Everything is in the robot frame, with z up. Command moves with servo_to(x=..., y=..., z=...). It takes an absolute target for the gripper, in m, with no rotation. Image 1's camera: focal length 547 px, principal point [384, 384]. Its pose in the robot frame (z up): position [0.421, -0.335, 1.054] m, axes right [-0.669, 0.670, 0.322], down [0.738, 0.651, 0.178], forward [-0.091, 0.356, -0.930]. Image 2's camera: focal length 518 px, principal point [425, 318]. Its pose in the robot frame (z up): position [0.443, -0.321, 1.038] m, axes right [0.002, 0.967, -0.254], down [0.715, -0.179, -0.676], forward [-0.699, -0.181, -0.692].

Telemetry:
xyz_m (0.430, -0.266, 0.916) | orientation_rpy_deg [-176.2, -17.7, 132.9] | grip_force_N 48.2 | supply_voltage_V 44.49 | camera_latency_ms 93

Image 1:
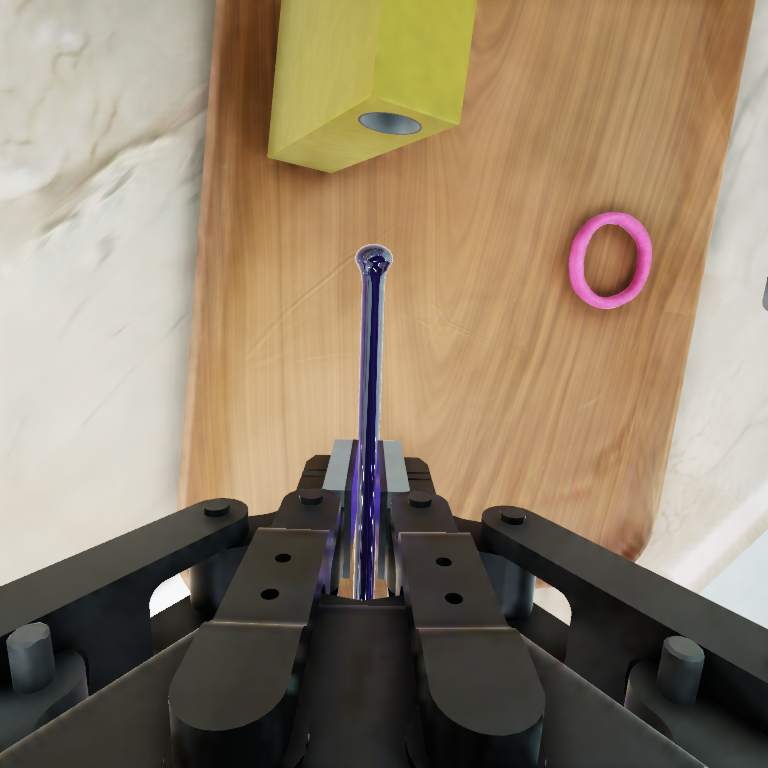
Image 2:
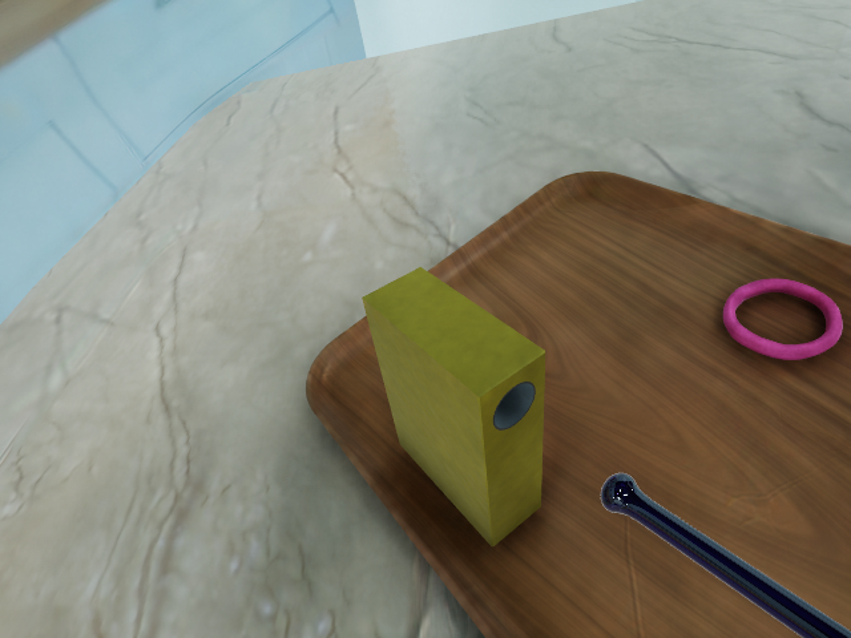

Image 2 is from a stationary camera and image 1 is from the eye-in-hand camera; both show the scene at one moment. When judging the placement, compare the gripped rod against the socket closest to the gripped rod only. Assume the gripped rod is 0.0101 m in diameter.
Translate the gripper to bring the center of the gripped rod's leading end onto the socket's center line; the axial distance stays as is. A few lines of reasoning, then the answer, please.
Now at (0.430, -0.266, 0.916)
Move by (0.001, -0.002, 0.008)
x: 0.430 + 0.001 = 0.431
y: -0.266 - 0.002 = -0.268
z: 0.916 + 0.008 = 0.924
Final answer: servo_to(x=0.431, y=-0.268, z=0.924)
